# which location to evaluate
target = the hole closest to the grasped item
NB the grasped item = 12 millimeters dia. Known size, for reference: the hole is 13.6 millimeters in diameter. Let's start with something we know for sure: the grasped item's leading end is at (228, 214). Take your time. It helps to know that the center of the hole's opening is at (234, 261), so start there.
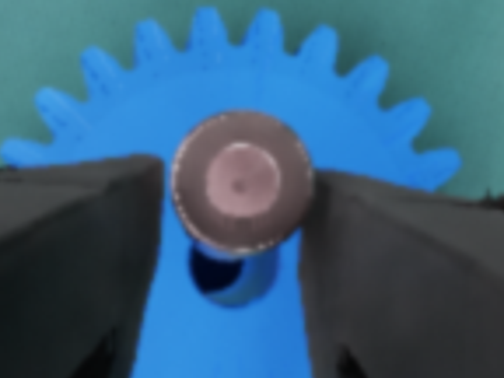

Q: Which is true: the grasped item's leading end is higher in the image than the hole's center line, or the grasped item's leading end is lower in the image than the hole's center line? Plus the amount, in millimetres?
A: 6 mm higher
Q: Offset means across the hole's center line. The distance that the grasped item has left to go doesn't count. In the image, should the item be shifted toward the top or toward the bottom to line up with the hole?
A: Toward the bottom
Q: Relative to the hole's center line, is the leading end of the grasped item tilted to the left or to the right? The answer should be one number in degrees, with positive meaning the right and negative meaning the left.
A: +5
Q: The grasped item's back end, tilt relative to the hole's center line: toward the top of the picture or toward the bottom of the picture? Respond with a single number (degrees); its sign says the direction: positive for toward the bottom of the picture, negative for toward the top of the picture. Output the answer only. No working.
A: -1
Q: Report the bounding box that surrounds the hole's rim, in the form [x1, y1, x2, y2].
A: [191, 218, 277, 304]
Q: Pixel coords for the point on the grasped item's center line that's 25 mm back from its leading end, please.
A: (234, 201)
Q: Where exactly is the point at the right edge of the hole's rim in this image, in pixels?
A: (278, 261)
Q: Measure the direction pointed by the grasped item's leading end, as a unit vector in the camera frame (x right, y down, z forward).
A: [0.04, 0.10, 0.99]
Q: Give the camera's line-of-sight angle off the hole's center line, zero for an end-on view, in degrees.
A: 6
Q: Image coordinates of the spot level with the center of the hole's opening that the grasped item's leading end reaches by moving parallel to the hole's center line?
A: (211, 220)
